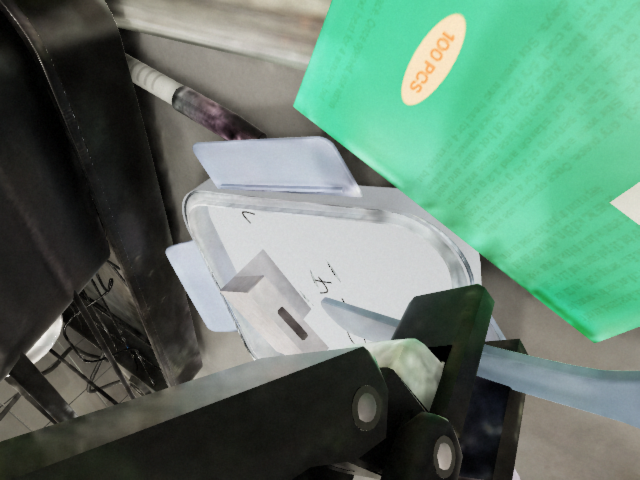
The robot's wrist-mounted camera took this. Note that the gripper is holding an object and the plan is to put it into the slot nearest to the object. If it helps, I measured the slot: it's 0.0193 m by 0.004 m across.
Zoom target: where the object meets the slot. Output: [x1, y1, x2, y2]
[260, 220, 430, 390]
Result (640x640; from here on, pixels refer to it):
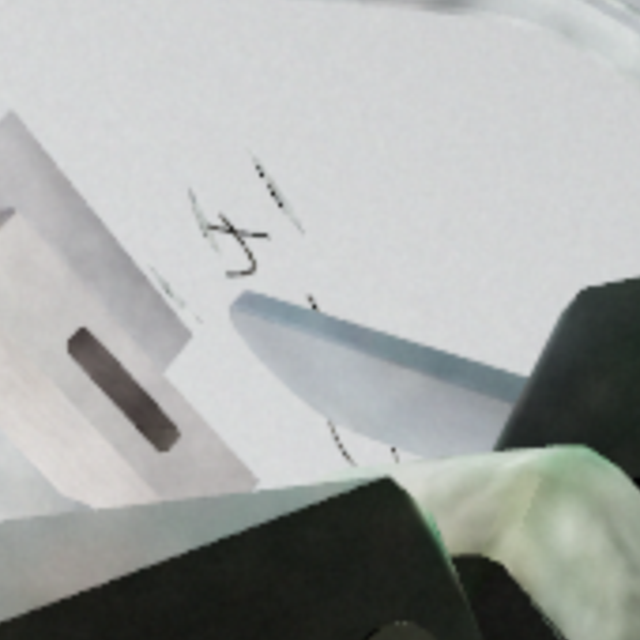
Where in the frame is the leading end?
(262, 348)
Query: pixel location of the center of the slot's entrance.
(123, 390)
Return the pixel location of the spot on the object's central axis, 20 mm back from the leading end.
(365, 378)
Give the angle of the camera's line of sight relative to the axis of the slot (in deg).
25
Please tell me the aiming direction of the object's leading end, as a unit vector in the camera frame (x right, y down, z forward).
[-0.45, 0.02, 0.89]
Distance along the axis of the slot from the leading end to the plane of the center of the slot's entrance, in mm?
31.6 mm
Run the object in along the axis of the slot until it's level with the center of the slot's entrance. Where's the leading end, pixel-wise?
(137, 332)
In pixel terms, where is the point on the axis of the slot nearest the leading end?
(248, 416)
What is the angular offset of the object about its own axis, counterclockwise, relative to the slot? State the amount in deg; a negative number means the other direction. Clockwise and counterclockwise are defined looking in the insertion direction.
1
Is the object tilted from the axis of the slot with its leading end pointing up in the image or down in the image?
Up
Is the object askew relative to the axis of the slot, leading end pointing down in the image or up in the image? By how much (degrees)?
4 degrees up
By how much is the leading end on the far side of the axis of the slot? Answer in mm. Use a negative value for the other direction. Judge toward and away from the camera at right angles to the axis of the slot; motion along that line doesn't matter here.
0.4
